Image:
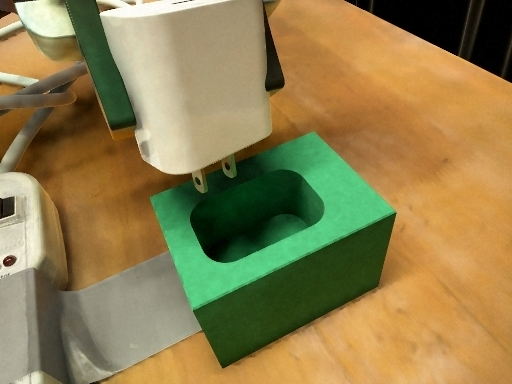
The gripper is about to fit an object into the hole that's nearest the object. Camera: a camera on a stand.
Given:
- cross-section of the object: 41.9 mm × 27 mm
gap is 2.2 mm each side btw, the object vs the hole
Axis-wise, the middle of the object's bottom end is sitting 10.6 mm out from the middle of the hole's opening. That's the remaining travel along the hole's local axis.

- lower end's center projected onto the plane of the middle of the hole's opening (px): (221,203)

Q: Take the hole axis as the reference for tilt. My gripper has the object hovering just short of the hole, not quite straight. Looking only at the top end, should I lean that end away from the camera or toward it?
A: Toward the camera.
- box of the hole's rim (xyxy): [190, 169, 323, 262]

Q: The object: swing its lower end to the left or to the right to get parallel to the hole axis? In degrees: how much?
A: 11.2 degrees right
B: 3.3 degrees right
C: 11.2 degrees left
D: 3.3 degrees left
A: B

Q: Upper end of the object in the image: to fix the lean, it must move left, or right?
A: left
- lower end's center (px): (216,183)

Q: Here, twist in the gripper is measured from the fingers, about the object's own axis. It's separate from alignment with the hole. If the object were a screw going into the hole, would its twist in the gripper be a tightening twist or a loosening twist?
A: It would be a loosening twist of 17.2 degrees.

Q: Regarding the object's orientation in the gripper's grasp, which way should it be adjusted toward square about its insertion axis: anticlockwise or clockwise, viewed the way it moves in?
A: Clockwise
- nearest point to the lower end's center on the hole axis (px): (253,191)

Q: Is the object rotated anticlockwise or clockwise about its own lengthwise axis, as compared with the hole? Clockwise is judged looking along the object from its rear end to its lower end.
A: anticlockwise

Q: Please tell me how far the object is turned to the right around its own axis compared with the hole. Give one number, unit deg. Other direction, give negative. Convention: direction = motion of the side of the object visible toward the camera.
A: 18.3

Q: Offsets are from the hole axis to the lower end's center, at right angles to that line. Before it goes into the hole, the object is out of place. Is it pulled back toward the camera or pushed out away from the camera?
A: Pushed out

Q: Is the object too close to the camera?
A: No.
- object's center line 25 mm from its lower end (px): (204,116)
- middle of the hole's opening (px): (256,211)

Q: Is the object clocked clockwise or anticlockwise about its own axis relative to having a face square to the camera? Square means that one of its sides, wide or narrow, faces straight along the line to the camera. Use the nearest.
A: anticlockwise
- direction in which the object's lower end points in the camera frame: [0.09, 0.83, 0.54]
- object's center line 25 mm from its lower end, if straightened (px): (201,126)
